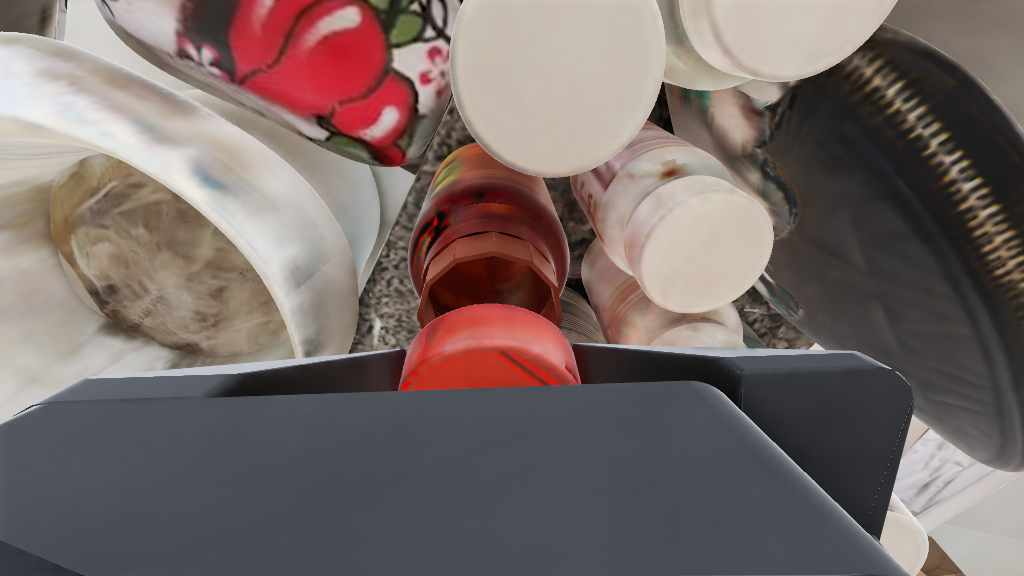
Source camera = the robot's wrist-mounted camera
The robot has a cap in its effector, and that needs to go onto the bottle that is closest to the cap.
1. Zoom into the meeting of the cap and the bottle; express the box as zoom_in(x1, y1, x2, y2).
zoom_in(320, 190, 630, 500)
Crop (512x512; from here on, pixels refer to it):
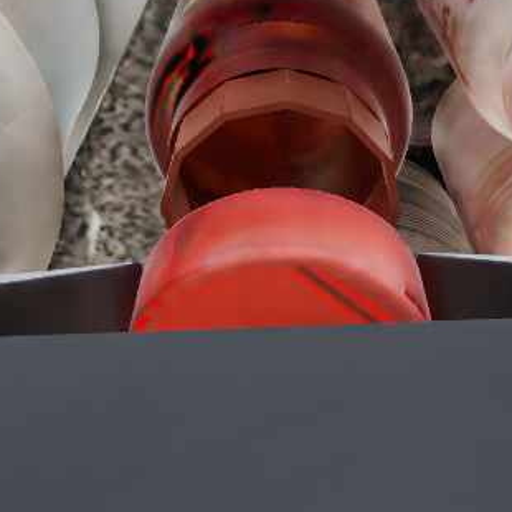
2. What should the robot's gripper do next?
Swing the cap's back end 3.4° toward the camera, pivoting on its leading end. Move the cap 11 mm toward the camera. Then push it straight on.
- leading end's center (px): (282, 298)
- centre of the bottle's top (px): (282, 210)
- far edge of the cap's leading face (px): (283, 391)
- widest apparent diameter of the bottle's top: 238 px
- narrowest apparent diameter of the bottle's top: 198 px
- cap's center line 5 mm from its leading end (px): (282, 320)
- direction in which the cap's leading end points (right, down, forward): [-0.05, -0.55, 0.83]
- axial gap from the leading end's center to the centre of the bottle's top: 9 mm
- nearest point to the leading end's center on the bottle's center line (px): (282, 242)
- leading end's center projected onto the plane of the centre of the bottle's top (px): (281, 263)
